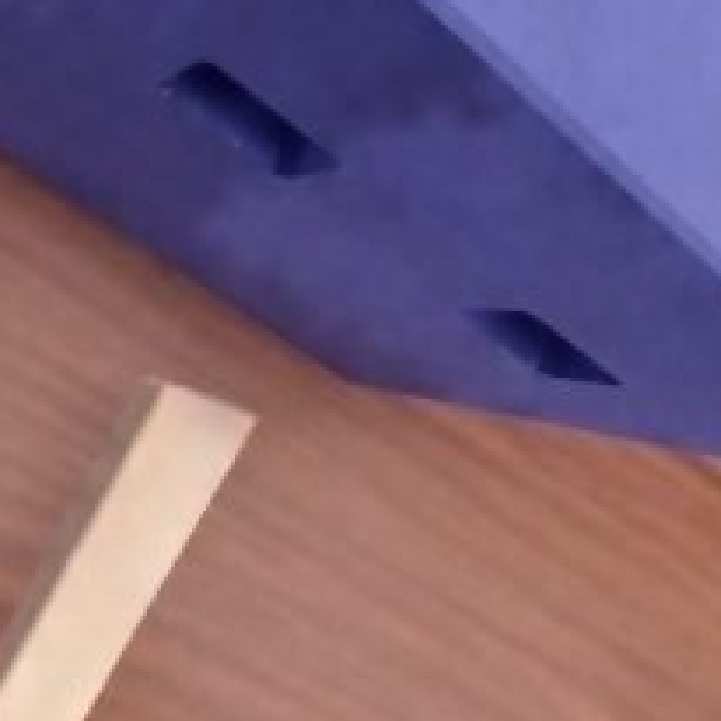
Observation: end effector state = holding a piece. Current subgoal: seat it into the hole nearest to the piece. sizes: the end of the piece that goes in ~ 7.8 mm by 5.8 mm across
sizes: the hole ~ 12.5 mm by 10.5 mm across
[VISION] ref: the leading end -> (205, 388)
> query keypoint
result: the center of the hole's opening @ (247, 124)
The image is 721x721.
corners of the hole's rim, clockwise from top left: (156, 86), (205, 57), (344, 165), (281, 180)
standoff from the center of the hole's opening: 18.2 mm
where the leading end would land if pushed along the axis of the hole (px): (338, 146)

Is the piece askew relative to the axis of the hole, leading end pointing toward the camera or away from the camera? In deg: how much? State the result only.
away, 2°

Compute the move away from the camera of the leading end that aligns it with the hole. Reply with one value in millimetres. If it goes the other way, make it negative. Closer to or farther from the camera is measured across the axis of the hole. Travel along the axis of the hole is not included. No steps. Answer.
5.5

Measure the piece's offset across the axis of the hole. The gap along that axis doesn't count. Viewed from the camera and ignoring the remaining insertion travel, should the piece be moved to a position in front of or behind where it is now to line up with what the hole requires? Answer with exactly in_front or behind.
behind

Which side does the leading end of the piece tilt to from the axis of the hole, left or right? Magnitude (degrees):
0°

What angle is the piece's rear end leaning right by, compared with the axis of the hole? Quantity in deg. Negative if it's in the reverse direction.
0

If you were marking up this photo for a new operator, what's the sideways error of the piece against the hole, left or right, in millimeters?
Right, 6.5 mm

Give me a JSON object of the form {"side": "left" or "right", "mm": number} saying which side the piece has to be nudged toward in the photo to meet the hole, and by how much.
{"side": "left", "mm": 6.5}
